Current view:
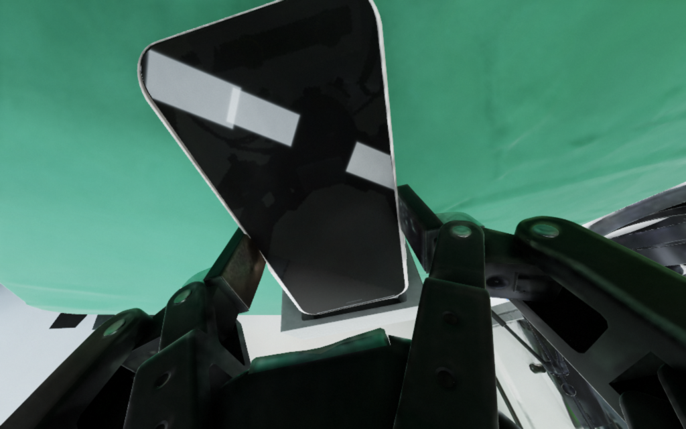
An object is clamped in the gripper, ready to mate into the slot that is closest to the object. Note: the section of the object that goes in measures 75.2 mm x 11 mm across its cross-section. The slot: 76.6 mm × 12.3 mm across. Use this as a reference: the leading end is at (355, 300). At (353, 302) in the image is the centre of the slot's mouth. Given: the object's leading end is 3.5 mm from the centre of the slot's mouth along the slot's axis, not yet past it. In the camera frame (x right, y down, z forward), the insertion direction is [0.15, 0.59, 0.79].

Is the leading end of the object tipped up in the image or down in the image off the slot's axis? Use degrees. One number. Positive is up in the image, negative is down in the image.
-16

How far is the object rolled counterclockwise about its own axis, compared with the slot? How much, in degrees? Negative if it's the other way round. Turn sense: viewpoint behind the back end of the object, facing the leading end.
+1

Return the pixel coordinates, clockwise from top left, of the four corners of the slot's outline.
(301, 303), (402, 284), (407, 301), (301, 321)

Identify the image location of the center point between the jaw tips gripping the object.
(326, 212)

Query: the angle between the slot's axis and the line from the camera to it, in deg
14°

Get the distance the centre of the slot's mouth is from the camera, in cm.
15.8 cm

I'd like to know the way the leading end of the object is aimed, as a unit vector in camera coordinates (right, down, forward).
[0.24, 0.78, 0.58]

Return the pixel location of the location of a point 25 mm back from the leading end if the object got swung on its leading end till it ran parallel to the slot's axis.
(351, 290)

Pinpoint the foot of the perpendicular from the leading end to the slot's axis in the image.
(352, 301)

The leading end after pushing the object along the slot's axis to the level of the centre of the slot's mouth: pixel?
(355, 301)
